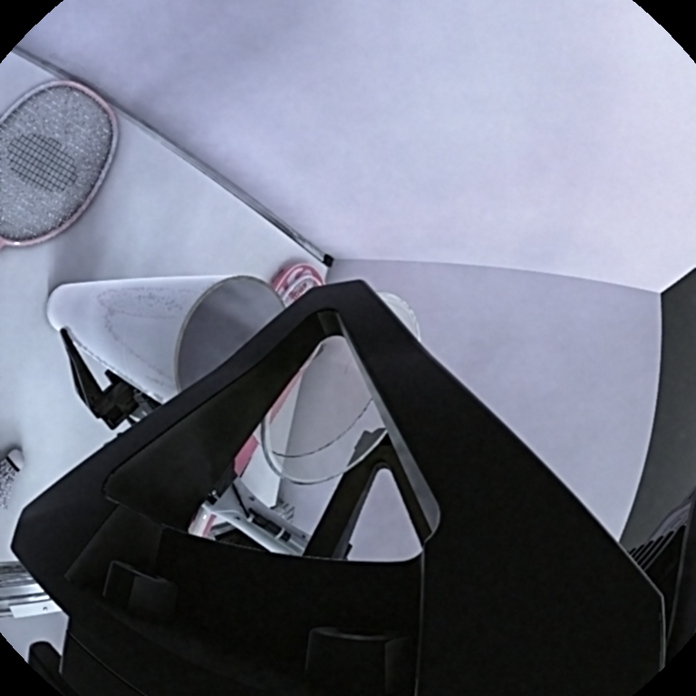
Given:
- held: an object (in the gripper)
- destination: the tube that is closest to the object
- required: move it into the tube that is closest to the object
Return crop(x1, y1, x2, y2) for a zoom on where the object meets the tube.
crop(120, 150, 490, 520)
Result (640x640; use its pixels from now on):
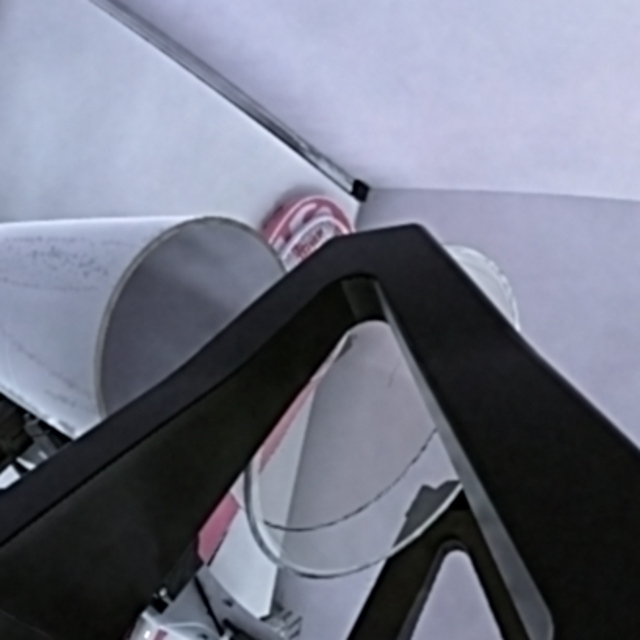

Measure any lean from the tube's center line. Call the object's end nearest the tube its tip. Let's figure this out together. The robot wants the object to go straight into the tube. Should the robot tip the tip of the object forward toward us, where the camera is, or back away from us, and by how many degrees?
Forward toward us, 10.9 degrees.

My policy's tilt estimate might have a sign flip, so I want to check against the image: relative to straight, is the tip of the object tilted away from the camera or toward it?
The tip is tilted away from the camera.

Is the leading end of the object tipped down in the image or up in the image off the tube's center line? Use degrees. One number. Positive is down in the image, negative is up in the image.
-15.6

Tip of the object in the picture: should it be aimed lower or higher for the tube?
lower

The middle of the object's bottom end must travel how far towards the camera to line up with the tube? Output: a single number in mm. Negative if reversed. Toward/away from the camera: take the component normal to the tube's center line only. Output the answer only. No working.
0.5
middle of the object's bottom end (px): (360, 396)
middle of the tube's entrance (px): (214, 357)
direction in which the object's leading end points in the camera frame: [-0.69, -0.36, 0.62]
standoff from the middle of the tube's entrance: 40.3 mm
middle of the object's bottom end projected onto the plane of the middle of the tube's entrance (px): (215, 361)
